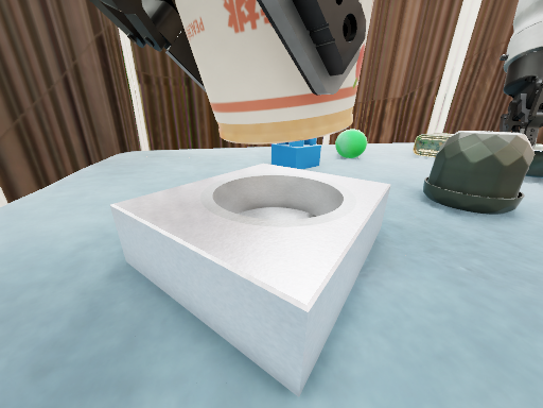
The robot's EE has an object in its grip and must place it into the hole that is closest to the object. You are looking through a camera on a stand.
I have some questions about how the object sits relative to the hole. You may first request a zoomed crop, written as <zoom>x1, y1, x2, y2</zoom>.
<zoom>120, 0, 440, 320</zoom>
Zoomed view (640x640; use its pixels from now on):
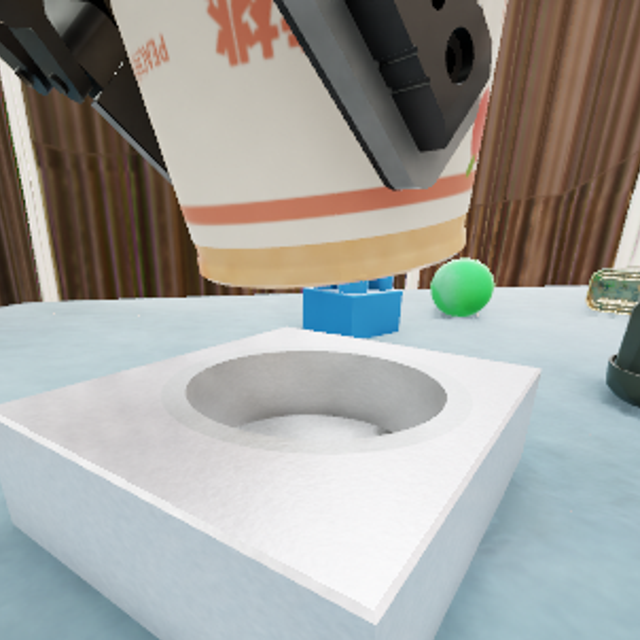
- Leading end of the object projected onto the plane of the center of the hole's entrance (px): (324, 388)
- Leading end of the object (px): (328, 254)
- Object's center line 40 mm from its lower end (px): (315, 83)
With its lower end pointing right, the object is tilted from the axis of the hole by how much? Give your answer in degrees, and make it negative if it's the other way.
7
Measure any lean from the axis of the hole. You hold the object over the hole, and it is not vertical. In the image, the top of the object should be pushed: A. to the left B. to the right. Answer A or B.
B
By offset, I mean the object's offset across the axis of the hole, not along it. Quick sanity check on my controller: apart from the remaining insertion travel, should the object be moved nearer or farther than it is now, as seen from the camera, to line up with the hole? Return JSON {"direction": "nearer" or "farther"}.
{"direction": "farther"}
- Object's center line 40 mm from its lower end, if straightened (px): (335, 86)
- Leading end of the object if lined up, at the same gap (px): (319, 253)
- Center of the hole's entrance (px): (315, 383)
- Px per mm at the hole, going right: 3.0
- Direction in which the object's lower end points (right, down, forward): [0.11, 0.87, 0.48]
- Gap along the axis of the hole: 0.0408 m
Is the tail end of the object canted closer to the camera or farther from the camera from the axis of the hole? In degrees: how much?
Closer, 7°
